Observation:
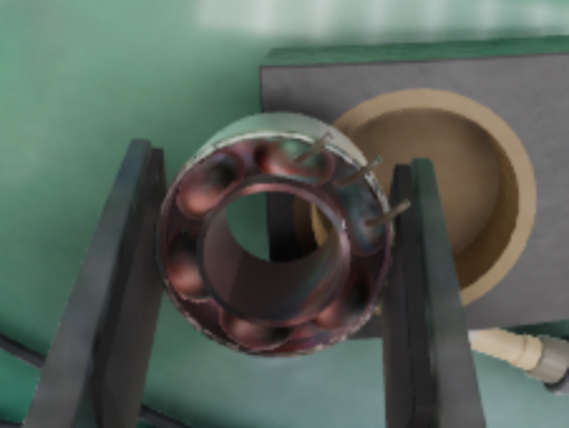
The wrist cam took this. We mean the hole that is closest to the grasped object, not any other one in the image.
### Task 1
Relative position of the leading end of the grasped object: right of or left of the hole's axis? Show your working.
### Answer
Leading end at (280, 209), hole at (417, 209)
Gap along the axis ≈ 3.7 mm
Pushed straight in, it lands at (281, 204)
Its miss has a component of 135.0 px left
Scale that way ≈ 4.31 px/mm
Offset = 135.0 / 4.31 = 31.3 mm
Final answer: Left
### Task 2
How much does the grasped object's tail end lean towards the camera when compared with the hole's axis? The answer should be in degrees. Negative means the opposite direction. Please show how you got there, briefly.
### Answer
Leading end at (280, 209)
30 mm back along its center line: (274, 246)
If it were straight, that would be at (270, 260)
The difference has a component of 13.2 px towards the camera
At about 4.89 px/mm, that's 13.2 / 4.89 = 2.7 mm
Its tail end leans asin(2.7 / 30) = 5° that way, so its leading end points away from the camera
Final answer: 5
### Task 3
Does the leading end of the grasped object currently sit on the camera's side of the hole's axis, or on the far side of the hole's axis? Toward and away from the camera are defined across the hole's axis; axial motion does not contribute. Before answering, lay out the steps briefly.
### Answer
Leading end at (280, 209), hole at (417, 209)
Gap along the axis ≈ 3.7 mm
Pushed straight in, it lands at (281, 204)
Its miss has a component of 20.9 px towards the camera
Scale that way ≈ 4.01 px/mm
Offset = 20.9 / 4.01 = 5.2 mm
Final answer: Camera's side
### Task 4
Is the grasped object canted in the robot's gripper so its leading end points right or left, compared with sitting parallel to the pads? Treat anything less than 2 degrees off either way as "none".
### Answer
none
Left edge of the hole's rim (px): (311, 222)
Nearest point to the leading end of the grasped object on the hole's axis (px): (419, 215)
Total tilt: 6 degrees
